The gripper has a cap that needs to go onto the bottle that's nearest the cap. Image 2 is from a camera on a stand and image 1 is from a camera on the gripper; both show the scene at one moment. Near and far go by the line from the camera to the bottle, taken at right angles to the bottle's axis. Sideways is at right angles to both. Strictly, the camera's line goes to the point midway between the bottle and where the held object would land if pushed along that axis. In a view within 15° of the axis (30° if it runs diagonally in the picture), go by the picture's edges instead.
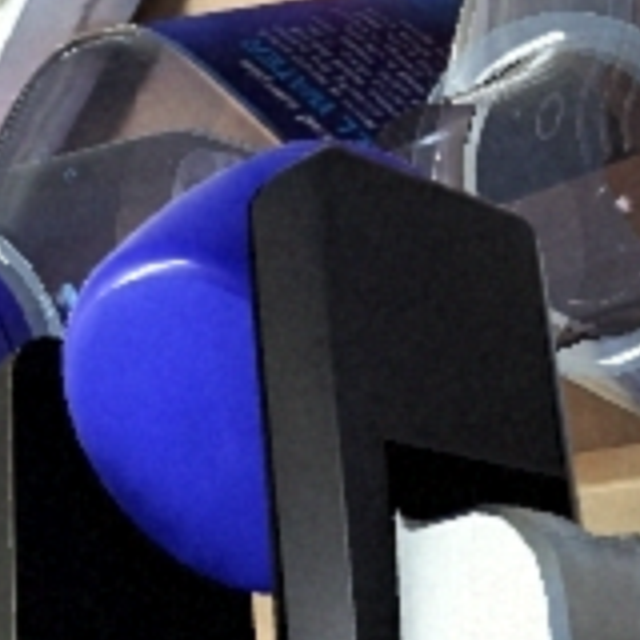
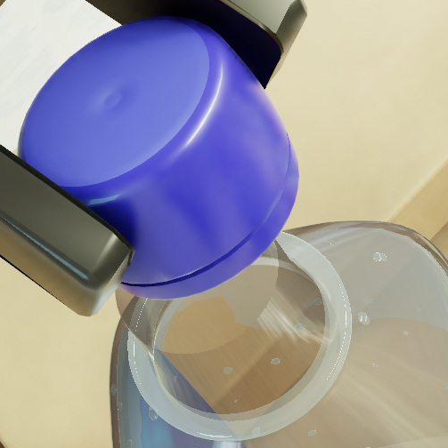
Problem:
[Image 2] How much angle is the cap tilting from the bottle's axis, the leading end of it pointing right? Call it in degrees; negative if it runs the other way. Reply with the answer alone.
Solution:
3

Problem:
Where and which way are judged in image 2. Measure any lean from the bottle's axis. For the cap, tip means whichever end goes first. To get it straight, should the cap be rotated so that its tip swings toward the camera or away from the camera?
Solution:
Away from the camera

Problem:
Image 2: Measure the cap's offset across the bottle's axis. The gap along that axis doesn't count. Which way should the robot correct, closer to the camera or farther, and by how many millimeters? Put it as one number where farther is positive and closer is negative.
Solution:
-3.5 mm

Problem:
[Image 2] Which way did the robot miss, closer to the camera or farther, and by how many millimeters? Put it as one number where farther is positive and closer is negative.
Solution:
+3.5 mm
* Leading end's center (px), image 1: [362, 304]
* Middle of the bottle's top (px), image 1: [458, 241]
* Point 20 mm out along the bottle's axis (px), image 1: [311, 298]
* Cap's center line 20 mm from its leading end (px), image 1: [223, 423]
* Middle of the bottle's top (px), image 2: [194, 273]
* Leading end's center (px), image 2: [196, 207]
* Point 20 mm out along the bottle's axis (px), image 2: [140, 200]
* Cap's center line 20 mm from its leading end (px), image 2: [120, 110]
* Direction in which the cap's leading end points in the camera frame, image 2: [0.52, 0.56, 0.65]
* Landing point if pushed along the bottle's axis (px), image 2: [213, 233]
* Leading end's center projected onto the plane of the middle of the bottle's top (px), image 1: [411, 284]
